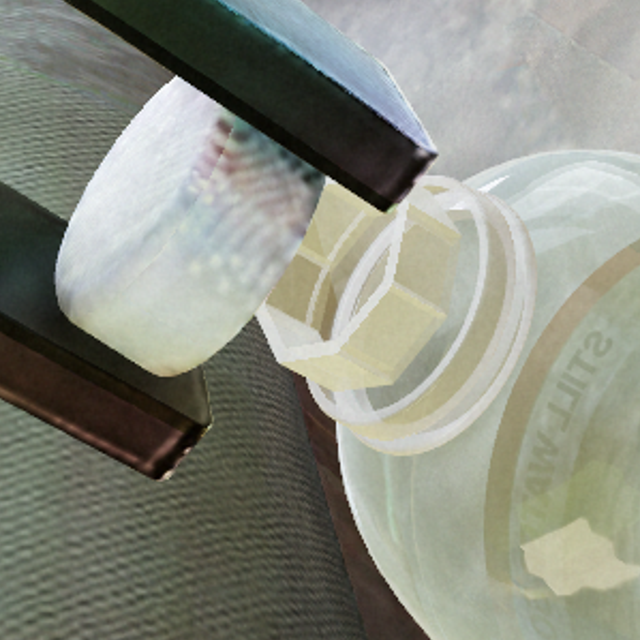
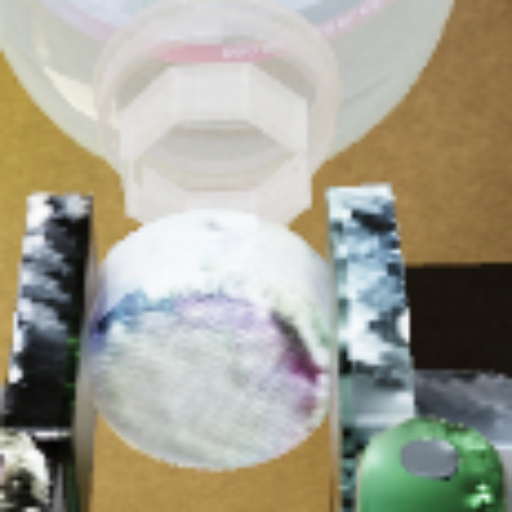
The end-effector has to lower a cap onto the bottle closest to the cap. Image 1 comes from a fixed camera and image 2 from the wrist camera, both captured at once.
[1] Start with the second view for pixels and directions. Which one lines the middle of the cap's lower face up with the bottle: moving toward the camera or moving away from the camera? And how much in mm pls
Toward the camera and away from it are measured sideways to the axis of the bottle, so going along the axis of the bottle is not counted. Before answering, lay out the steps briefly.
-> The second view: leading end at [213, 315], bottle at [215, 181]
The first view: leading end at [235, 237], bottle at [329, 258]
Let g be the gap along the axis, d the offset away from the second view's camera, and s the offset to the right in the second view
s ≈ -0.2 mm
In the second view it looks 14.0 mm out along the axis: 0.67 g + 0.74 d = 14.0
In the first view it looks 8.5 mm out along the axis: 0.82 g - 0.53 d - 0.22 s = 8.5
Solving: g = 14.2 mm, d = 6.0 mm
Answer: 6.0 mm toward
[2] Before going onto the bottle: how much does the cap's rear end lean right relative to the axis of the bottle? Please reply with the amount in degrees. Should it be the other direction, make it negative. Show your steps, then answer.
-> Leading end at [213, 315]
10 mm back along its center line: [211, 374]
If it were straight, that would be at [212, 386]
The difference has a component of 1.1 px left
At about 9.9 px/mm, that's 1.1 / 9.9 = 0.1 mm
Its rear end leans asin(0.1 / 10) = 1° that way, so its leading end points right
Answer: -1
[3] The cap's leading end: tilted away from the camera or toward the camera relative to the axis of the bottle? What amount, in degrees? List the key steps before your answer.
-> If it were straight, the cap would be seen about 46° from end-on
It's seen about 37° from end-on
Its rear end leans 46 - 37 = 9° toward the camera, so its leading end points away from the camera
Answer: 9° away
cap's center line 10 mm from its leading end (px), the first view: [146, 180]
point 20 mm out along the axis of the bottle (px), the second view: [215, 315]
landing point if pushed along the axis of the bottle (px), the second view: [213, 221]
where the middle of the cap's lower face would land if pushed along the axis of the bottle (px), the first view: [345, 298]
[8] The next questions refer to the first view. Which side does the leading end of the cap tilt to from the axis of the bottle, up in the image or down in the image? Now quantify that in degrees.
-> 3° down
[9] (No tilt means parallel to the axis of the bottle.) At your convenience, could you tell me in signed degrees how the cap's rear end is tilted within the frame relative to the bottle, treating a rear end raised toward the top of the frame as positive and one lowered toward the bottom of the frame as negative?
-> +3°
